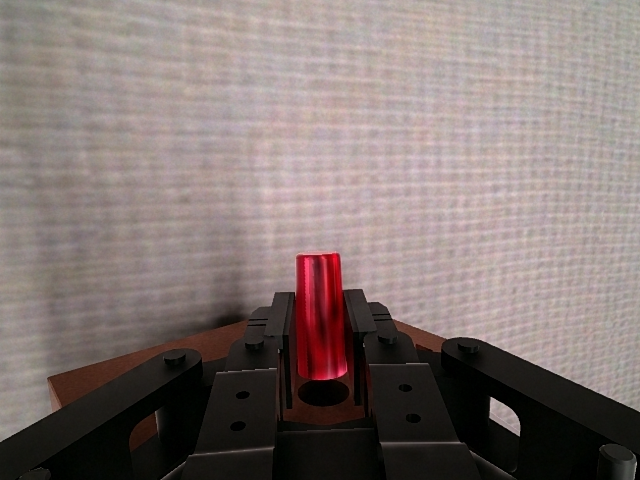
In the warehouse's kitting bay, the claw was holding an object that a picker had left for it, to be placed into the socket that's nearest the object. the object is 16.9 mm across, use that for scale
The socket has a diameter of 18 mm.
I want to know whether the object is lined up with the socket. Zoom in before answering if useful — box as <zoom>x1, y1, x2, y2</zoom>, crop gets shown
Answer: <zoom>210, 200, 430, 420</zoom>
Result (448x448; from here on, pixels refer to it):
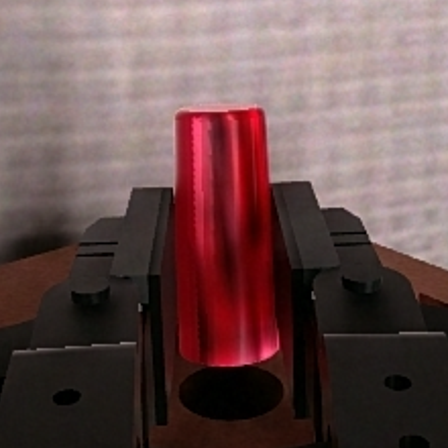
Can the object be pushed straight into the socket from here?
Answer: Not yet. Swing the object's back end 7 deg toward the viewer, pivoting on its leading end. Move the object 2.2 mm toward the viewer. Then slide it straight in.
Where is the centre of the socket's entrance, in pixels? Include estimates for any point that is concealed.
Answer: (231,390)
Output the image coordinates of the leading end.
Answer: (229,347)
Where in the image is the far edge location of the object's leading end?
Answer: (229,330)
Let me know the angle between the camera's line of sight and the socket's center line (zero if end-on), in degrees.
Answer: 60 deg
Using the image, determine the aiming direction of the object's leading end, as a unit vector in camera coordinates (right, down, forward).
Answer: [0.04, 1.00, 0.08]
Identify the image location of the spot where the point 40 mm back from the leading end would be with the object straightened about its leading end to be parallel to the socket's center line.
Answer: (224,120)
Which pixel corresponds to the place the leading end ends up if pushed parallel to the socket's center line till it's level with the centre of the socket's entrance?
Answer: (230,384)
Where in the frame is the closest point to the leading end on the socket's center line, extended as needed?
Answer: (230,353)
